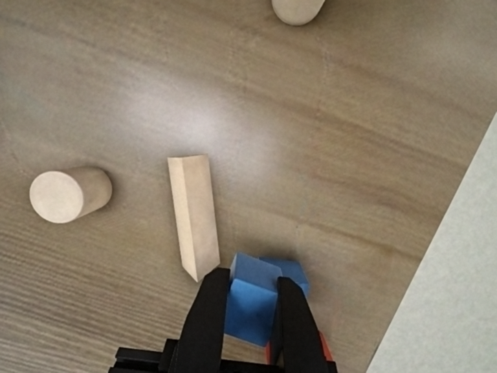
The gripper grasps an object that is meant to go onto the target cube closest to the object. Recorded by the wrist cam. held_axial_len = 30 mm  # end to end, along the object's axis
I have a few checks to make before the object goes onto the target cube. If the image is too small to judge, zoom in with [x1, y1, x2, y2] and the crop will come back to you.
[130, 153, 350, 373]
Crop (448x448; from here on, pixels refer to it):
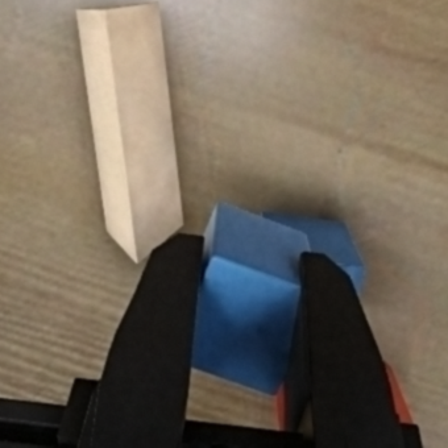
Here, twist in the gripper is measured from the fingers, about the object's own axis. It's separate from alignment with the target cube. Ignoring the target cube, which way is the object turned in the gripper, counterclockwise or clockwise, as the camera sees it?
It's turned clockwise in the gripper.
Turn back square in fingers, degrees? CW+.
-14°
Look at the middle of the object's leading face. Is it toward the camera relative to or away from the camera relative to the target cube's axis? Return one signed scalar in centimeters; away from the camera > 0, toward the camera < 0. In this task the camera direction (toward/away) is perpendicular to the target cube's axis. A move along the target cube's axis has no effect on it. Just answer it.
-1.80
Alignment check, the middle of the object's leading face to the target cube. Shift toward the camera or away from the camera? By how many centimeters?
1.80 cm away
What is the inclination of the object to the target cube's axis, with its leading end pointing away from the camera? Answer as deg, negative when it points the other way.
0
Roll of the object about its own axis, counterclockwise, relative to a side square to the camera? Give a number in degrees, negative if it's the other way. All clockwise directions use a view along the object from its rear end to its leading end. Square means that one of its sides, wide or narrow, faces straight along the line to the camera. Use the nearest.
-23
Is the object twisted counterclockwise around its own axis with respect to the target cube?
No
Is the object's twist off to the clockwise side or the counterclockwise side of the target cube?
clockwise
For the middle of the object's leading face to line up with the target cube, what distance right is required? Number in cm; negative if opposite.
1.63
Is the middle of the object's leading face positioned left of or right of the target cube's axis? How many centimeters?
1.63 cm left
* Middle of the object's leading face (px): (243, 260)
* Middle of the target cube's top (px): (307, 307)
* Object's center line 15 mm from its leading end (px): (244, 290)
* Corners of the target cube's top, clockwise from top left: (266, 253), (366, 267), (347, 359), (250, 346)
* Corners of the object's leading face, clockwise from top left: (217, 199), (307, 233), (269, 318), (181, 286)
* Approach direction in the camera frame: [-0.01, -0.17, 0.98]
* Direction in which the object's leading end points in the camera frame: [0.00, -0.17, 0.99]
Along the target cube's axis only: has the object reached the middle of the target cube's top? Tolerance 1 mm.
Yes
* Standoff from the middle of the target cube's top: 0.08 cm
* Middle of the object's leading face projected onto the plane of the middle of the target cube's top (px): (243, 258)
